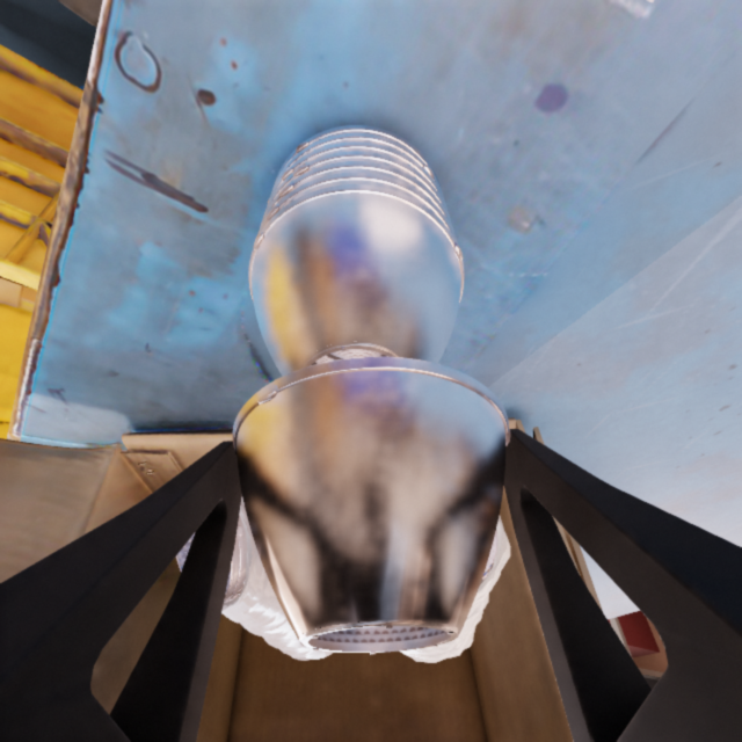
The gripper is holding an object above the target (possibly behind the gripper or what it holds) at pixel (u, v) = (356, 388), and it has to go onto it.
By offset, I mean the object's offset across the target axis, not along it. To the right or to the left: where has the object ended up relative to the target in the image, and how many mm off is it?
To the right, 4 mm

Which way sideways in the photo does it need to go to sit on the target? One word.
left

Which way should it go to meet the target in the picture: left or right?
Left

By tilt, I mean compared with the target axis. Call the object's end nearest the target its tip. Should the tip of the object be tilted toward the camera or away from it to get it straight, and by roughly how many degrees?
Away from the camera, 4°

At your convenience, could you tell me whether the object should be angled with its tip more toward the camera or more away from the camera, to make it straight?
Away

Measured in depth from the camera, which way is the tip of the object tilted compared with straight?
Toward the camera

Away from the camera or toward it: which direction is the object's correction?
Toward the camera.

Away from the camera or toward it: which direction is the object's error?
Away from the camera.

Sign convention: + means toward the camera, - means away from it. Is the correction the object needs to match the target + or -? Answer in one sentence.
The correction is +.
